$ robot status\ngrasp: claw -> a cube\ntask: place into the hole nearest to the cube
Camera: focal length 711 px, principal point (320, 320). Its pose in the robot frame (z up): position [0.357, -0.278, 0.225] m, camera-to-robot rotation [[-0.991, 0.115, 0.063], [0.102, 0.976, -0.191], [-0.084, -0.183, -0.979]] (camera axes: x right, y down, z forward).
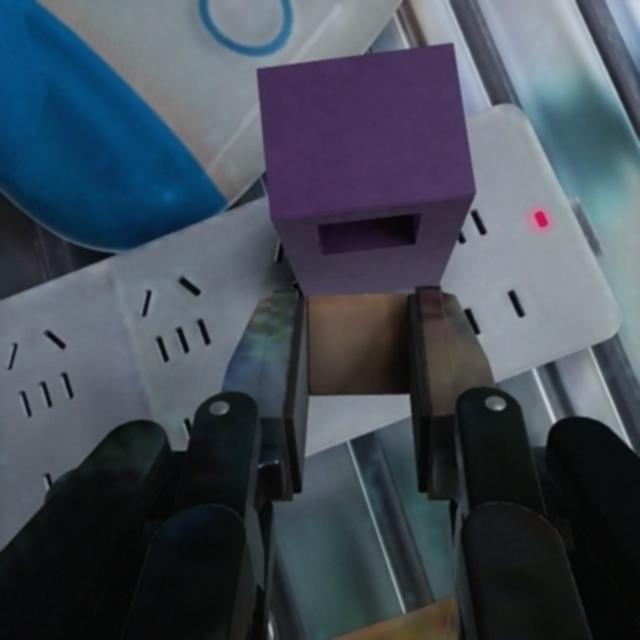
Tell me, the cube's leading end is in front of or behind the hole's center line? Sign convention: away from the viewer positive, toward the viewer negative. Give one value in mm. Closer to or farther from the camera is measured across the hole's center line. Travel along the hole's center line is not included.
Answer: 3.3
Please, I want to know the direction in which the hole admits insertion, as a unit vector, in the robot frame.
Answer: [0.00, -1.00, 0.00]
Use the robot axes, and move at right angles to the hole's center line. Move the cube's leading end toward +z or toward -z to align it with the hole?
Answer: +z
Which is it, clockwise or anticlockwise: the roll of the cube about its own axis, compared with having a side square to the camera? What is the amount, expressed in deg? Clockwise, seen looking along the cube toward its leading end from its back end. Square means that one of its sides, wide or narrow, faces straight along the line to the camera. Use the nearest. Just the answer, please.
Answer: 0.6° anticlockwise
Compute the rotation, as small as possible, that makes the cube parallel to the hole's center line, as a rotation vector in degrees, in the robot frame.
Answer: [6, 0, 5]
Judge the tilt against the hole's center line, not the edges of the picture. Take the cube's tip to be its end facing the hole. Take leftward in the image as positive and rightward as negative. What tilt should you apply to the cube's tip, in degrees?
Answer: 5.5°
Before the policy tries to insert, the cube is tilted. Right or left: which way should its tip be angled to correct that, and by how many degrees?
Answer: Left, 5.5 degrees
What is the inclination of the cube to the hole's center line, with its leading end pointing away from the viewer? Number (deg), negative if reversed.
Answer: -5.5
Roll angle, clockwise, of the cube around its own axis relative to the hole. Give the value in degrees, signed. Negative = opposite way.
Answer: 0.0
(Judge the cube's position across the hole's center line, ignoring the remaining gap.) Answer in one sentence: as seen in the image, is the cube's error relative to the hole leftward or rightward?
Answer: Its error is leftward.
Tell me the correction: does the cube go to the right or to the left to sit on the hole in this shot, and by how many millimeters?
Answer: To the right, 3.7 millimeters
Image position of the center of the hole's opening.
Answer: (367, 235)
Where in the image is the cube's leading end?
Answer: (357, 299)
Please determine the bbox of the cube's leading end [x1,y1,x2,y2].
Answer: [306, 292, 407, 306]
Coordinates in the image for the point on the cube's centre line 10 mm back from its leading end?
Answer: (358, 348)
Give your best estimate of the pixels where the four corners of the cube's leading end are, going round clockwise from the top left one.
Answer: (306, 295), (407, 292), (402, 304), (313, 306)
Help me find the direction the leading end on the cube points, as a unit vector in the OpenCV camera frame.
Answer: [-0.01, -1.00, 0.09]
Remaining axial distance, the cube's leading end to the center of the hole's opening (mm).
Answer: 12.4 mm
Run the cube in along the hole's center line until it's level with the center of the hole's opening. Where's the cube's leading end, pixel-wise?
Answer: (350, 242)
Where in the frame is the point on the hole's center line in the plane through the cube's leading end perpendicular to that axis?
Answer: (374, 294)
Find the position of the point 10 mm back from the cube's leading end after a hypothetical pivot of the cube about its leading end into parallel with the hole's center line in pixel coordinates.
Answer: (362, 347)
